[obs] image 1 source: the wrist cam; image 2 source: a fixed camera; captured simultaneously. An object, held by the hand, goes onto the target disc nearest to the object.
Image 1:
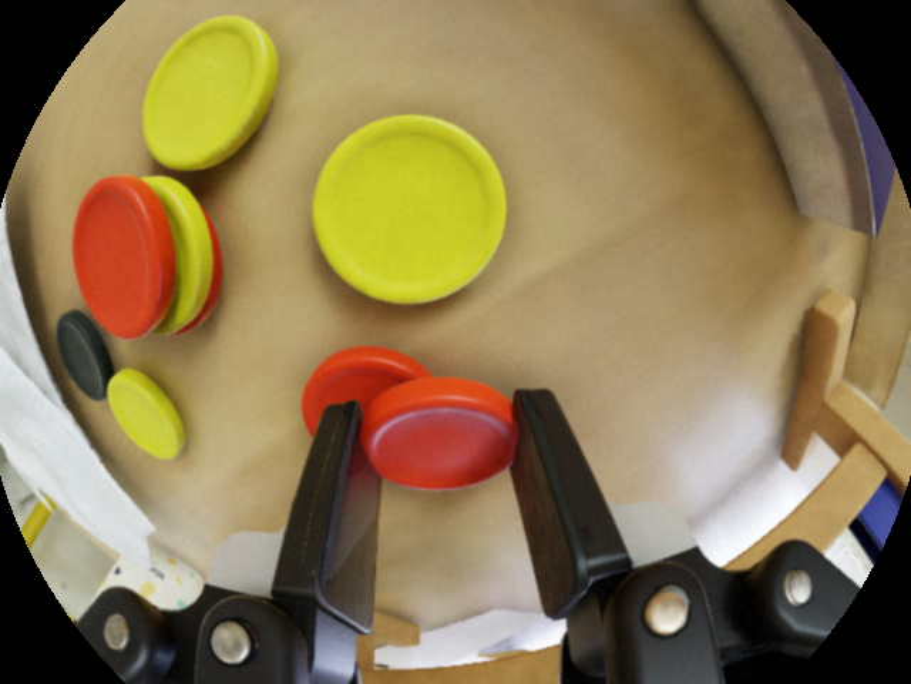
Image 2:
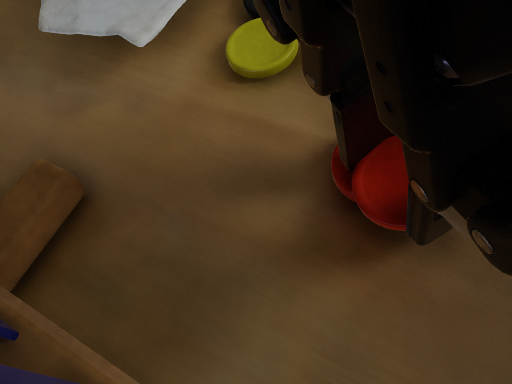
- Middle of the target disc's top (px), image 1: (371, 423)
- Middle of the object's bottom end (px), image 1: (440, 431)
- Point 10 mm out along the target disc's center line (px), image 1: (364, 457)
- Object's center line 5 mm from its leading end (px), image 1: (441, 452)
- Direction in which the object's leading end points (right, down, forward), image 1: [-0.07, -0.61, 0.79]
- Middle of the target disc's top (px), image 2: (376, 159)
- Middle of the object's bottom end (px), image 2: (403, 184)
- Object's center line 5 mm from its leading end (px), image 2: (401, 178)
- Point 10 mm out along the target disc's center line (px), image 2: (376, 143)
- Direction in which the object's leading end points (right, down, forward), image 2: [0.37, 0.37, 0.85]
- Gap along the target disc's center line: 3.1 mm
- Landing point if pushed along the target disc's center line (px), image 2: (402, 189)
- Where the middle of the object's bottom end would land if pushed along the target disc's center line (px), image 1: (439, 421)
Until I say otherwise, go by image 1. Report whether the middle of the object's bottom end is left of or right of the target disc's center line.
Right
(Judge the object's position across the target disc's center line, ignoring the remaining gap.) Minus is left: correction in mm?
-14.3 mm
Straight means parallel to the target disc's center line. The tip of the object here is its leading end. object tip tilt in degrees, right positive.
-2
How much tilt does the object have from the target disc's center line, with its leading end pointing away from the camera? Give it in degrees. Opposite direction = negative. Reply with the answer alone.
-11
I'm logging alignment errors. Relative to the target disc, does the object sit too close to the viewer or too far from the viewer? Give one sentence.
It sits too close to the viewer.
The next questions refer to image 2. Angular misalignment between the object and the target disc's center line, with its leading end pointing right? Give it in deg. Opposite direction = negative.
8
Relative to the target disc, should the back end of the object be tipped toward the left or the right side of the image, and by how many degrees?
Toward the right side, 8 degrees
